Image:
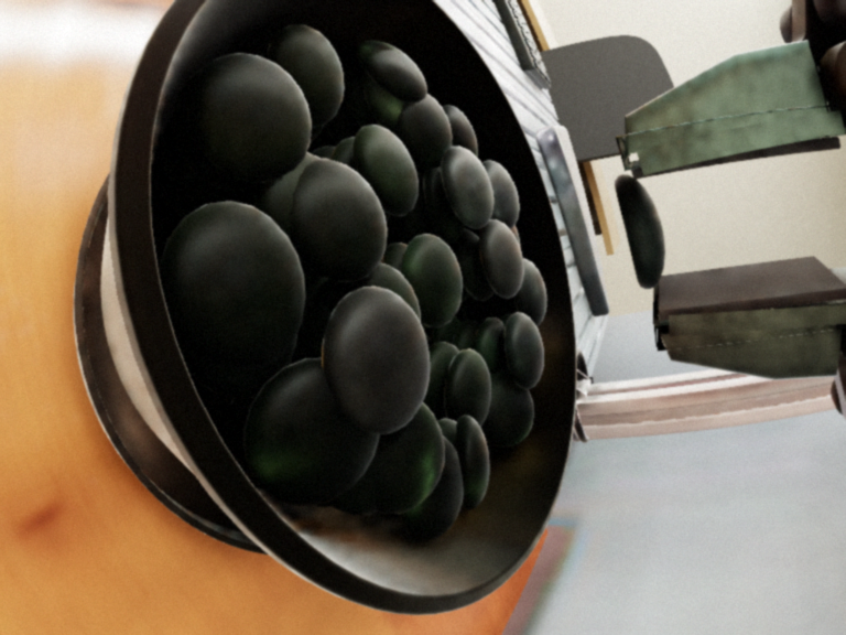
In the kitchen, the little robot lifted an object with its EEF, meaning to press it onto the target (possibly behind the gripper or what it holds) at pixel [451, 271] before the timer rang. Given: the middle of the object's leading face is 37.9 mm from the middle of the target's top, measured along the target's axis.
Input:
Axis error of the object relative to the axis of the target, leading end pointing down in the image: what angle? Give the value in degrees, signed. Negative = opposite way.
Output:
1
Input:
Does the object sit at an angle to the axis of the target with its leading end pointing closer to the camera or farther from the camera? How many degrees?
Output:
0 degrees
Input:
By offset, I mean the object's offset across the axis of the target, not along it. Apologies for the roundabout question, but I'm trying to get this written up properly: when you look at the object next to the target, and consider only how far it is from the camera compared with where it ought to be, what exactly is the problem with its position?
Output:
It's too close to the camera
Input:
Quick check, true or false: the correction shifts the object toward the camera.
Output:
False
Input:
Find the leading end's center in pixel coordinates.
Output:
(627, 233)
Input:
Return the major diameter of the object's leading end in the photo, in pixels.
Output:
117
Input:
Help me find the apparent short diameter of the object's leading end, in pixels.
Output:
4
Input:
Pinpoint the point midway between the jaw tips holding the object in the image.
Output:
(626, 238)
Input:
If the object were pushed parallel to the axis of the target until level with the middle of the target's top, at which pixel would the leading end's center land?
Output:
(448, 274)
